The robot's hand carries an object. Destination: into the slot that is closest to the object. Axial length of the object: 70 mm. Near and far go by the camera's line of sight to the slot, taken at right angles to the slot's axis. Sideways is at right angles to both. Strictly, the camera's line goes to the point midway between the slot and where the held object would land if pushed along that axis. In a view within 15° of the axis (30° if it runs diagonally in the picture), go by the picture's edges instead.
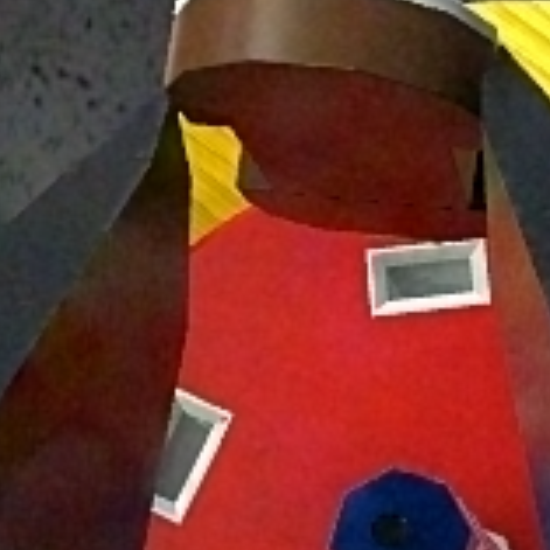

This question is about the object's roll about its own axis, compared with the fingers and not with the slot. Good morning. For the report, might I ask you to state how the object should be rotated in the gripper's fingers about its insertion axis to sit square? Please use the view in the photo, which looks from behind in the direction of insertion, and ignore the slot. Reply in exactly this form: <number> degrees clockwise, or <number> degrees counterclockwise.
10 degrees counterclockwise

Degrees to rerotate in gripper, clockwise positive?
-10°

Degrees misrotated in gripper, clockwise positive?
+10°

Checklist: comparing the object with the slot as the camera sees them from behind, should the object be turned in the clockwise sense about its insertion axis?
No

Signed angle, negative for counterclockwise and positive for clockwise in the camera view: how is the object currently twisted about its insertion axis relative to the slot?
12°

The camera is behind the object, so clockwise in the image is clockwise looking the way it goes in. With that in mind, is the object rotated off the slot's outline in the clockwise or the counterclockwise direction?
It's rotated off in the clockwise direction.

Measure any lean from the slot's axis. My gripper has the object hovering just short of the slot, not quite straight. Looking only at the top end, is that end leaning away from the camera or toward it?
Toward the camera.
